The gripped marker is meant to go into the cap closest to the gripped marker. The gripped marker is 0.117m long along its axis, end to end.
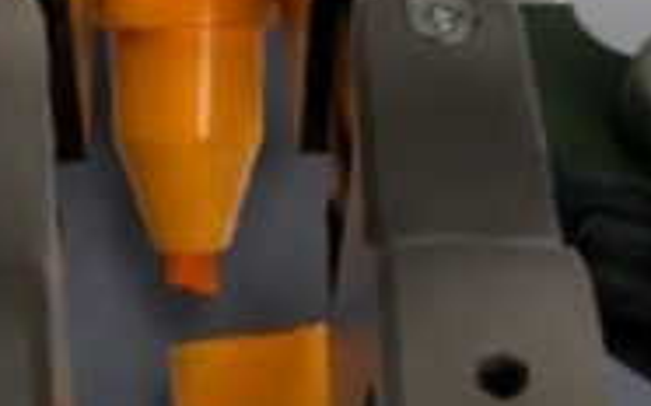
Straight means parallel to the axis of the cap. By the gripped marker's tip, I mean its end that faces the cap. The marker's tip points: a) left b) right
a
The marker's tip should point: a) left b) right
b
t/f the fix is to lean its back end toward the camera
false
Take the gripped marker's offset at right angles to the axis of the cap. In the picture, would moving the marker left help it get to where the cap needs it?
No
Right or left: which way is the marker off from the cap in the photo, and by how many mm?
Left, 5 mm
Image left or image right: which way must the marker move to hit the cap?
Image right
